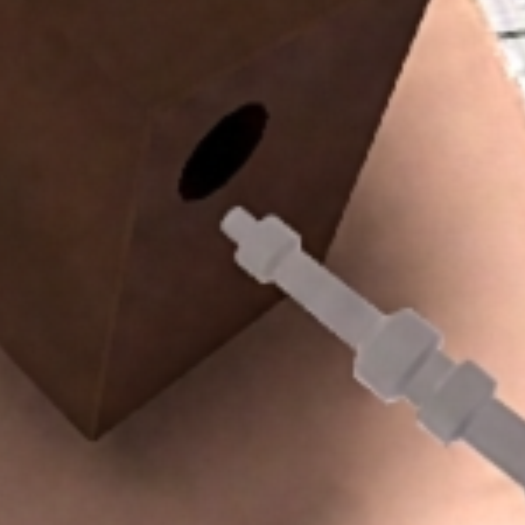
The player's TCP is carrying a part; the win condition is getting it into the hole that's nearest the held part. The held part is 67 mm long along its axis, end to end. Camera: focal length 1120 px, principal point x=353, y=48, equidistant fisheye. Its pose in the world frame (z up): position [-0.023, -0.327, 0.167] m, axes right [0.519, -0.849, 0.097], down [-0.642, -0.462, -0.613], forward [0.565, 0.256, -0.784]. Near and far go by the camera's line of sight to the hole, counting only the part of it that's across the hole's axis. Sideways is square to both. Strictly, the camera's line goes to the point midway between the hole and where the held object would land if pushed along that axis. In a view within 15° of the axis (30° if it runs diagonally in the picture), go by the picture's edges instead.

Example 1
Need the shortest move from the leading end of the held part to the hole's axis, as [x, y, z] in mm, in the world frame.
[5.5, -1.0, -4.3]
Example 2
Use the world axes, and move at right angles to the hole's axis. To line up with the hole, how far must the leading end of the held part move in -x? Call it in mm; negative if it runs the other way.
-5.5
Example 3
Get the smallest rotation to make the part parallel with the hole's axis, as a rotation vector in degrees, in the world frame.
[1, 0, -1]
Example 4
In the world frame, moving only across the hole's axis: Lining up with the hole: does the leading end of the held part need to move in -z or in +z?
-z
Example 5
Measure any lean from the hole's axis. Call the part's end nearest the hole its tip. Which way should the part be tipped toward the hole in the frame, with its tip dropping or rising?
rising
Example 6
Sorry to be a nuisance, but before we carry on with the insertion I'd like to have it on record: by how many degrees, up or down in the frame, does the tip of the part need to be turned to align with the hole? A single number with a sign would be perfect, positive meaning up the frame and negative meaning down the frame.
+2°
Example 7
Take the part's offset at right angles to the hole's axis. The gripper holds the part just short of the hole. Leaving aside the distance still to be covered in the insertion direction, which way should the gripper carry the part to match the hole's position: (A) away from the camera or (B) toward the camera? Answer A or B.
A
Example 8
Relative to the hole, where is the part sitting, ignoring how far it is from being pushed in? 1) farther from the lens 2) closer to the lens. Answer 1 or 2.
2
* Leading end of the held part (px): x=230, y=218
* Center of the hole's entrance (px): x=224, y=152
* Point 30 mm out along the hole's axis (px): x=514, y=397
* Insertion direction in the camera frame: [-0.74, -0.57, 0.36]
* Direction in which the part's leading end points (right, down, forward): [-0.76, -0.55, 0.35]
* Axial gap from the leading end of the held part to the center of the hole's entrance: 6.4 mm
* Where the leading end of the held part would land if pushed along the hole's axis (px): x=171, y=165
